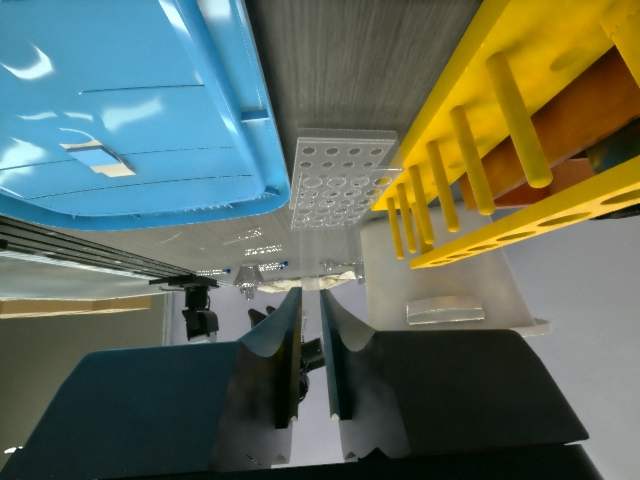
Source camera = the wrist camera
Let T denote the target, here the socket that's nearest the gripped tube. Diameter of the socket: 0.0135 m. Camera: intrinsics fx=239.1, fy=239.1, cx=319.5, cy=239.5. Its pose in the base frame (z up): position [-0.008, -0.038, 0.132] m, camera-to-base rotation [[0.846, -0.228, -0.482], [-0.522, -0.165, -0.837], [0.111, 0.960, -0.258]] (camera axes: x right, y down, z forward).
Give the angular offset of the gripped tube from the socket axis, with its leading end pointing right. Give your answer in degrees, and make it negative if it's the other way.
3
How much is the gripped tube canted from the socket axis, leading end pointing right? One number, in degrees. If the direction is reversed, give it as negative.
3
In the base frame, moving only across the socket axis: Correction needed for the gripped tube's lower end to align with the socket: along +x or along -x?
+x
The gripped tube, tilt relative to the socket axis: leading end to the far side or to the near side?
far side
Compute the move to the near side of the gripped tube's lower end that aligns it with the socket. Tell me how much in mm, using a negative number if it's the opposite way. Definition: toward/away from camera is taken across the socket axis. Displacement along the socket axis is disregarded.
0.3
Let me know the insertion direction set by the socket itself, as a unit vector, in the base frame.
[0.00, 0.00, -1.00]
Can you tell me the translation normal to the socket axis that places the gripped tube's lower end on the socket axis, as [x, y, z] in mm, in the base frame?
[5.5, -3.0, 0.0]
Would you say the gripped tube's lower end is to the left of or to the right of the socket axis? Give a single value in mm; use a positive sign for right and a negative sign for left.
-6.2
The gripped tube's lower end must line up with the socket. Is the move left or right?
right
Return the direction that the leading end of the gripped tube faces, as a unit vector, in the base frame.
[-0.05, -0.18, -0.98]
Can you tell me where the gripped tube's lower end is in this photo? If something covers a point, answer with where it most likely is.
(307, 216)
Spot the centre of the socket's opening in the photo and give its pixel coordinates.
(312, 183)
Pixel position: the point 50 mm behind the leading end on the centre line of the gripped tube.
(310, 285)
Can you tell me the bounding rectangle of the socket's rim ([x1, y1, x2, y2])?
[303, 178, 321, 187]
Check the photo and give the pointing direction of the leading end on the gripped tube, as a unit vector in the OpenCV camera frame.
[-0.05, -0.90, 0.43]
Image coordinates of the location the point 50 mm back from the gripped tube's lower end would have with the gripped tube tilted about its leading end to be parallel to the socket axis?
(314, 287)
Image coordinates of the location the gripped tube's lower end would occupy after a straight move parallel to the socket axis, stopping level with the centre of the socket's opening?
(304, 184)
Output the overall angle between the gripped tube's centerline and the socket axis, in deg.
11°
